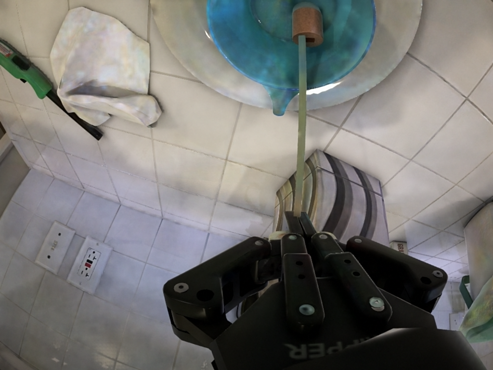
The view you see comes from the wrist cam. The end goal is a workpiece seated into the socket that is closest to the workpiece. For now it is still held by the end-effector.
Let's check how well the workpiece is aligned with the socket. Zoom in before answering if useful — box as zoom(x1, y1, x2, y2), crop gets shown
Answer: zoom(270, 10, 370, 110)
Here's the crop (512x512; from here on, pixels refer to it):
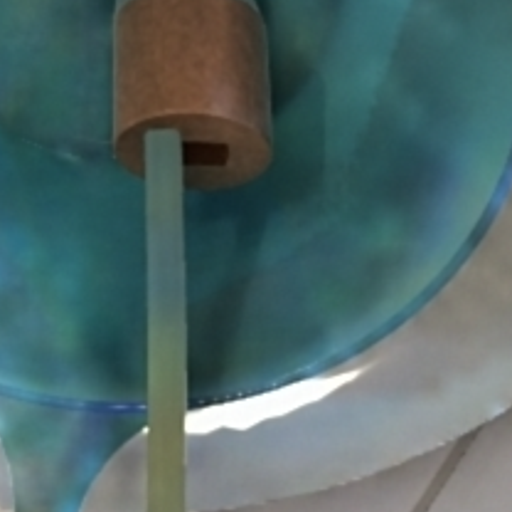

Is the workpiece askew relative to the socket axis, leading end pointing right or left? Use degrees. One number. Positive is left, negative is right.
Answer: 0.9

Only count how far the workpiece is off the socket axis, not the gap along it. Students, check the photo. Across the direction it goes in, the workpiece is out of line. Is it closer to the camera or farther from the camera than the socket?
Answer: Closer

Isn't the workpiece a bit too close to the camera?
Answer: Yes

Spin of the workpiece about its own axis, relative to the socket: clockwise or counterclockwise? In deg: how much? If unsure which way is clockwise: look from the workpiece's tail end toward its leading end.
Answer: Can't tell exactly from this view: somewhere between 8.0° clockwise and 23.0° counterclockwise. A closer look or another angle would help.

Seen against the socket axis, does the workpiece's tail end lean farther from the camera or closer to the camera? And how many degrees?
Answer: 7.3° farther

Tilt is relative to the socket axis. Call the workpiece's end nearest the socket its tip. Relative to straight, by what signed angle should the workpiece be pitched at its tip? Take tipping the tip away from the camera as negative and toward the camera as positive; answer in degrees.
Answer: -7.3°
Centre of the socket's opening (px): (192, 153)
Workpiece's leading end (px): (162, 131)
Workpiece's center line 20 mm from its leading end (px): (165, 272)
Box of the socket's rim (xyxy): [156, 140, 229, 166]
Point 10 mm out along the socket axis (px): (193, 217)
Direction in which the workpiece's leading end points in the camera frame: [0.02, -0.98, -0.20]
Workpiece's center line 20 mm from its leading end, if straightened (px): (162, 265)
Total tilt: 7.3°
